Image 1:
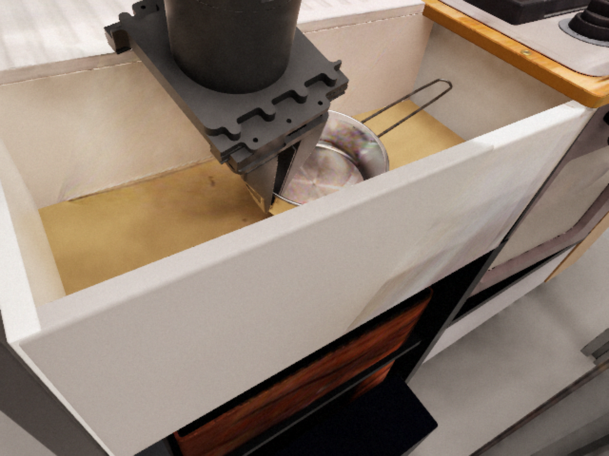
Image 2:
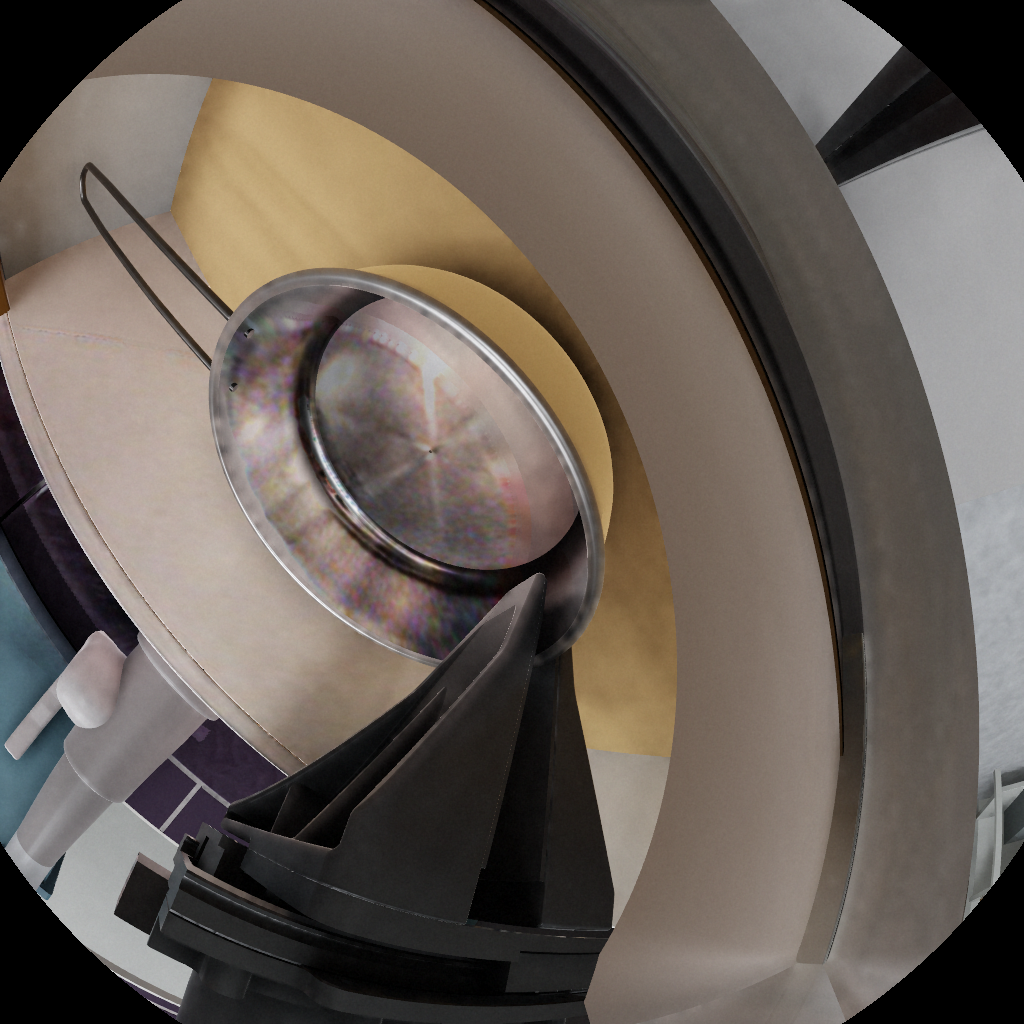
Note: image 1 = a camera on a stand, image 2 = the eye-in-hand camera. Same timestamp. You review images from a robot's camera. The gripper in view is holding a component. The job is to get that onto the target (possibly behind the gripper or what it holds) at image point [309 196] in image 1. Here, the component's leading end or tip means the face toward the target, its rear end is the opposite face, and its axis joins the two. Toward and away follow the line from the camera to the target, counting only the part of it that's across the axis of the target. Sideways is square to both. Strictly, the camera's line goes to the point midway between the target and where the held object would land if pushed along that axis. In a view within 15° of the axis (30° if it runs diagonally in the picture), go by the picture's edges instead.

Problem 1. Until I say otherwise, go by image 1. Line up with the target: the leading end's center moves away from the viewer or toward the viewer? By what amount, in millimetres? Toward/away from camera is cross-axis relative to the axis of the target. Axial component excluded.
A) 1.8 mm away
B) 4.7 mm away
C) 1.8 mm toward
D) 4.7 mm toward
C
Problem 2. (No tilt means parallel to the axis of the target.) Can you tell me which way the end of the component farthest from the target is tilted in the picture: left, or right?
Right
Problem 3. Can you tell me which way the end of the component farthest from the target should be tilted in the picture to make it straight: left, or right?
Left
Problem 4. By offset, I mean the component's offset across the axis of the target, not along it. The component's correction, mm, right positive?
-1.6 mm
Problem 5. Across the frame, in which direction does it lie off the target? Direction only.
right
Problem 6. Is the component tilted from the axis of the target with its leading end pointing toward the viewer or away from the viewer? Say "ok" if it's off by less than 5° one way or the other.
away
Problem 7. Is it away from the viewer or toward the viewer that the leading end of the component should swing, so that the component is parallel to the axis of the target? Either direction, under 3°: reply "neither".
toward
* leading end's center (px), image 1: [313, 183]
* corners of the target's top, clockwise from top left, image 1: [37, 208], [408, 98], [528, 186], [100, 400]
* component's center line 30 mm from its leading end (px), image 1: [318, 154]
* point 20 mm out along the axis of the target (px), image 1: [311, 176]
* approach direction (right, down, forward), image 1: [-0.10, 0.67, 0.74]
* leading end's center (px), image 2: [432, 450]
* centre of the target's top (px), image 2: [463, 435]
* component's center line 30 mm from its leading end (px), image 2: [359, 520]
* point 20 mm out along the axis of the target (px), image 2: [418, 473]
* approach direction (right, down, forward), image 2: [0.47, -0.57, 0.67]
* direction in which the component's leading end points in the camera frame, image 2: [0.37, -0.58, 0.73]
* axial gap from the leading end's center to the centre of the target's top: 11.9 mm
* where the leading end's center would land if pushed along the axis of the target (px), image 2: [458, 429]
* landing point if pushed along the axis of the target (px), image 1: [311, 195]
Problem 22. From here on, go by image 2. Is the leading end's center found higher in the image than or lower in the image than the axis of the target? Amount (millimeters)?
higher, 2.3 mm
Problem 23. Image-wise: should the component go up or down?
Down
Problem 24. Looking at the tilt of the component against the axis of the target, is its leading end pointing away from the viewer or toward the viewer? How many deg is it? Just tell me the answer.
away, 6°
